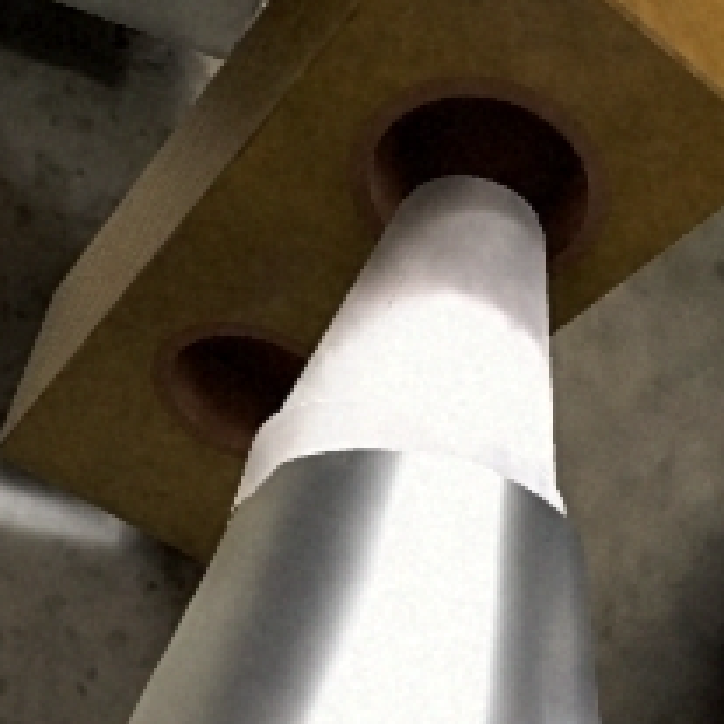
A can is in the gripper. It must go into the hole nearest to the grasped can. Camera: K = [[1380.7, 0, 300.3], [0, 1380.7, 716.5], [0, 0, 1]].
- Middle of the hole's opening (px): [477, 192]
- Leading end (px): [472, 216]
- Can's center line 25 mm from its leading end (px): [434, 389]
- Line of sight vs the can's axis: 49°
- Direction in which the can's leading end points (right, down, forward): [0.22, -0.92, 0.34]
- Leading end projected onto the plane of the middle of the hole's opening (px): [480, 180]
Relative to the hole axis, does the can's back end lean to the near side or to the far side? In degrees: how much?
Far side, 7°
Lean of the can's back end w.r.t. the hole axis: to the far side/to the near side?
Far side
